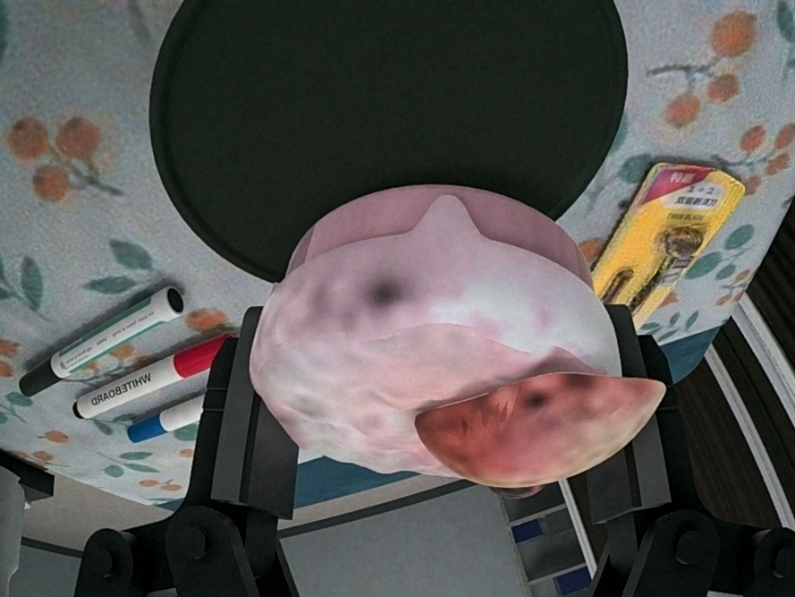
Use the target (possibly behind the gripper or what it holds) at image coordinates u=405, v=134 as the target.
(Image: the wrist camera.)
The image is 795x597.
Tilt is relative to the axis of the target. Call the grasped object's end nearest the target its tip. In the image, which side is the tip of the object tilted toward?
Right
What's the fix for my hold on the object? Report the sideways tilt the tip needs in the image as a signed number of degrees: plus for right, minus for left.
-17°
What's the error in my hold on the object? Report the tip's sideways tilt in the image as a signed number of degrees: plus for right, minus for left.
17°
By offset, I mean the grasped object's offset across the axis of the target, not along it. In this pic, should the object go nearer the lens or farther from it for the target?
Nearer
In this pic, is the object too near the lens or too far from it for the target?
Too far
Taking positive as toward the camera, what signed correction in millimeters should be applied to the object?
+32.6 mm
